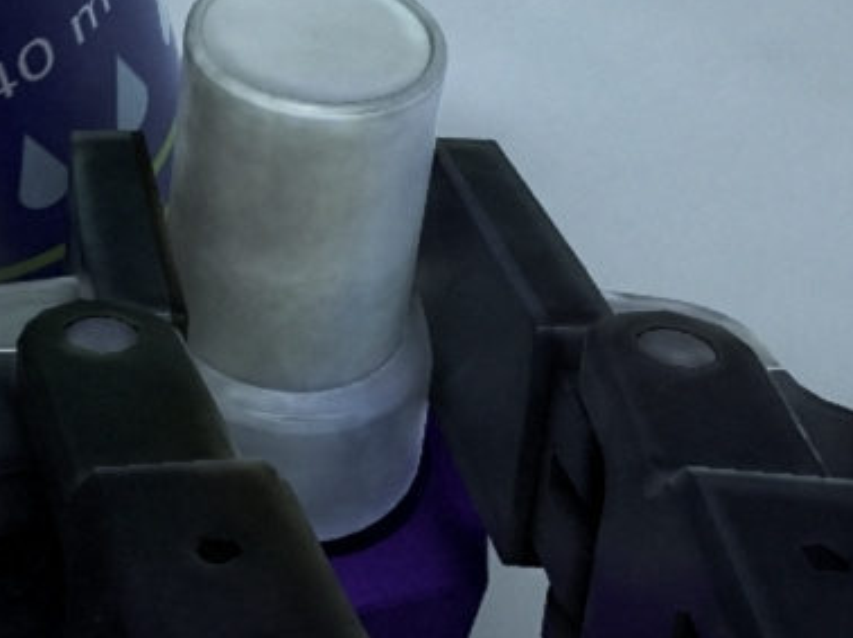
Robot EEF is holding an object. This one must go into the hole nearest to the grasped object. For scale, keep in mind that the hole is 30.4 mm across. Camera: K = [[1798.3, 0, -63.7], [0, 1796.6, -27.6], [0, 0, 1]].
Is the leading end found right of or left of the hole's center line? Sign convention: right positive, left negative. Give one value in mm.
-0.7
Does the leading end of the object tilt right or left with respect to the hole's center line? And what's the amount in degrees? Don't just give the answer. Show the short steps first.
Leading end at x=266, y=425
30 mm back along its center line: x=297, y=188
If it were straight, that would be at x=320, y=193
The difference has a component of 23.4 px left
At about 11.77 px/mm, that's 23.4 / 11.77 = 2.0 mm
Its rear end leans asin(2.0 / 30) = 4° that way, so its leading end points right
So: 4° right
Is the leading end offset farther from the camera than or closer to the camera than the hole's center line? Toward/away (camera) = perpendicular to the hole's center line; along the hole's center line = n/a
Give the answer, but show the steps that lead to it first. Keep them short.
Leading end at x=266, y=425, hole at x=273, y=430
Gap along the axis ≈ 2.1 mm
Pushed straight in, it lands at x=263, y=439
Its miss has a component of 12.1 px closer to the camera
Scale that way ≈ 7.73 px/mm
Offset = 12.1 / 7.73 = 1.6 mm
So: closer
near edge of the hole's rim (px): x=244, y=552
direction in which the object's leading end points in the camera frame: [0.01, 0.83, 0.56]
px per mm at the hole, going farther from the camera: 7.7
